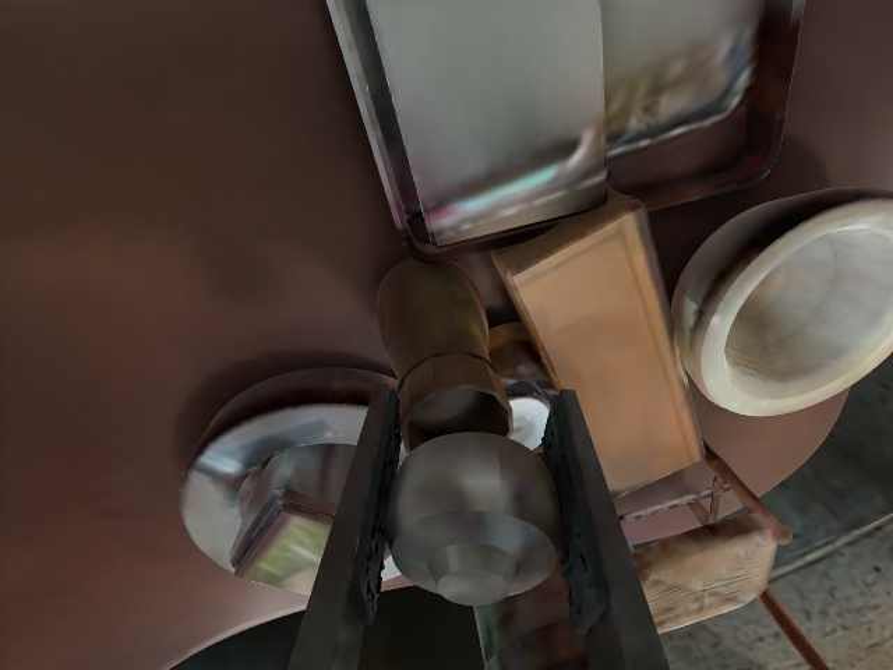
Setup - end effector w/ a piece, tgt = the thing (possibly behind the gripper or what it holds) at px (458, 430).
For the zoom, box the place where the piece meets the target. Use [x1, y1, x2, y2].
[240, 240, 650, 650]
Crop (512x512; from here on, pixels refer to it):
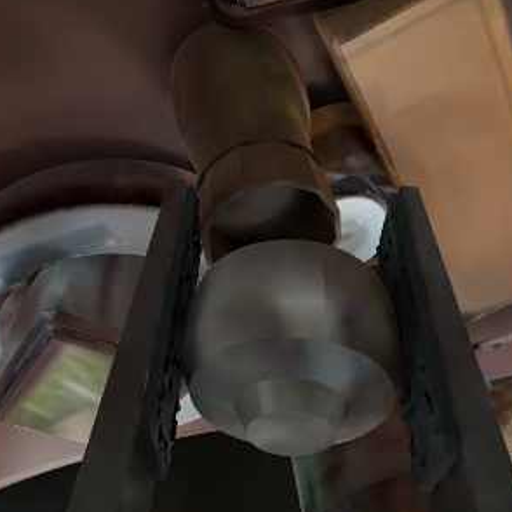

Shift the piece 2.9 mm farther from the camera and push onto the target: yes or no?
No. Swing the piece's rear end 11 degrees right, pivoting on its leading end. Then make that move, and push it straight on.
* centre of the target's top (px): [272, 238]
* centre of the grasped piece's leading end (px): [290, 306]
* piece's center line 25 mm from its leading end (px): [291, 427]
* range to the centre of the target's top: 13.8 cm
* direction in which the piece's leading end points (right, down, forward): [0.05, -0.55, 0.83]
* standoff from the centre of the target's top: 24.1 mm
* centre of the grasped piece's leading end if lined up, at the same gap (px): [291, 315]
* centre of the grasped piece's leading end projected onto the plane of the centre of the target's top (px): [271, 229]
